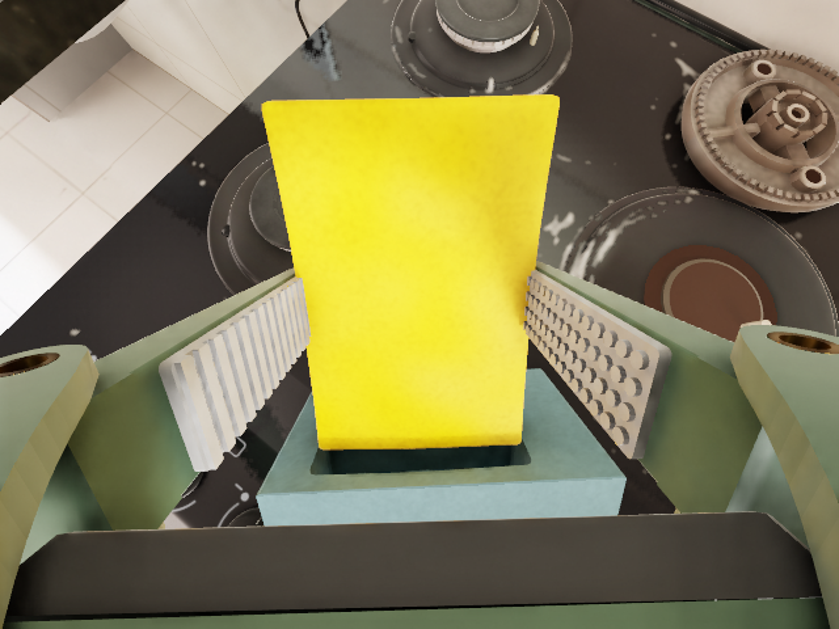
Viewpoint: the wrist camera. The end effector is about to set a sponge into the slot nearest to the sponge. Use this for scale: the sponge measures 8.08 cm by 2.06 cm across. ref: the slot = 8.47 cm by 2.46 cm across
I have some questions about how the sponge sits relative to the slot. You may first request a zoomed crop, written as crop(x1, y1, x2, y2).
crop(210, 0, 720, 510)
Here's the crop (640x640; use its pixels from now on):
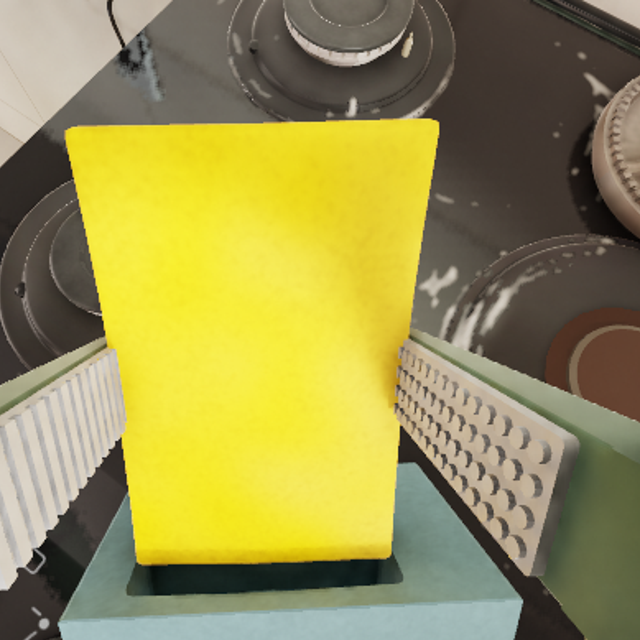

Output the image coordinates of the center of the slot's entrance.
(264, 561)

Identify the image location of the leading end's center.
(263, 543)

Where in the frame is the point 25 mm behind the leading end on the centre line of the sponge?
(262, 478)

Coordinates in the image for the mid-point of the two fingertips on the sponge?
(259, 365)

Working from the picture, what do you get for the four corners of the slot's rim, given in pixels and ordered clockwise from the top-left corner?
(143, 541), (382, 530), (408, 585), (121, 599)

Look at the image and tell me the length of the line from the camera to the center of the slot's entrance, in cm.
13.9 cm

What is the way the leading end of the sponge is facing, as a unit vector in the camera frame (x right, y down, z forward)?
[0.02, 0.94, 0.34]

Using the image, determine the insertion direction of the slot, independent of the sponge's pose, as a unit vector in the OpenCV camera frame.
[0.04, 0.94, 0.34]

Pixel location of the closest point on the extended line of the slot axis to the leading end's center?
(264, 554)

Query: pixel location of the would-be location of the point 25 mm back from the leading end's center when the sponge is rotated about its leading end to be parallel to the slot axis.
(260, 478)

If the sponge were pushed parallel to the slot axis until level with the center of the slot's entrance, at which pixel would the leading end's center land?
(264, 549)

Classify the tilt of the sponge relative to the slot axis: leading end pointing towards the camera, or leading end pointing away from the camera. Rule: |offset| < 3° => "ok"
ok

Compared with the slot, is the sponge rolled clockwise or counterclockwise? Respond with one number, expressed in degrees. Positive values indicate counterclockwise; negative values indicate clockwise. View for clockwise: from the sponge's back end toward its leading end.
-1

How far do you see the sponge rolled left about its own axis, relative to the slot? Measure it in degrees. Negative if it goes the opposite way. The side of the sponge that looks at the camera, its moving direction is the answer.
+1

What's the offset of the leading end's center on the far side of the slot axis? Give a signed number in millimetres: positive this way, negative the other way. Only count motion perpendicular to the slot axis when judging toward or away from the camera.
+5.4

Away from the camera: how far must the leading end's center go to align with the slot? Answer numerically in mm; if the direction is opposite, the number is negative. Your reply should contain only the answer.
-5.4

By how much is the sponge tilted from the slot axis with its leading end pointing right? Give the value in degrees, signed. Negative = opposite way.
-1

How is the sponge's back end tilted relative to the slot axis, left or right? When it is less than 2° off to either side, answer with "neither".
neither
